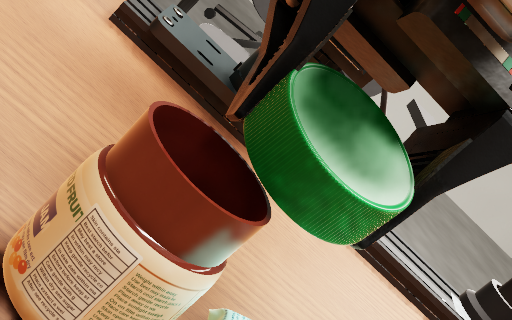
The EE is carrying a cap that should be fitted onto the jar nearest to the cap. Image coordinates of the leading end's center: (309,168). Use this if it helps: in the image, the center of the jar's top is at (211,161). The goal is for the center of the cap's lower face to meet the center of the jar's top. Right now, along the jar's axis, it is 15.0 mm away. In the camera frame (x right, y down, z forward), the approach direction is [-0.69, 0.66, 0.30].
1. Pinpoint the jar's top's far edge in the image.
(233,146)
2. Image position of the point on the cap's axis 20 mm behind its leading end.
(346,140)
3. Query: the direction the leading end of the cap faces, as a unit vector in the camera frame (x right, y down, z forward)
[-0.65, 0.53, 0.54]
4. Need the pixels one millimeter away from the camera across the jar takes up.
1.0
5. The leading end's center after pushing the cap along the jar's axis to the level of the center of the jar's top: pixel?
(282,193)
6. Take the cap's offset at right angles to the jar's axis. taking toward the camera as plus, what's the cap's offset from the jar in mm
-33.7 mm
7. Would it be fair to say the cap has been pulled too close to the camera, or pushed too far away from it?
pushed
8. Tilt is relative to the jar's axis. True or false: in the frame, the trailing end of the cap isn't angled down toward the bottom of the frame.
False
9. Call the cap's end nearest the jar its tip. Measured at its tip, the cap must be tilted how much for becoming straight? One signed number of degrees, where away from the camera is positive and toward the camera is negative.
-15.5°
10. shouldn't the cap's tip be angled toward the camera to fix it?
yes
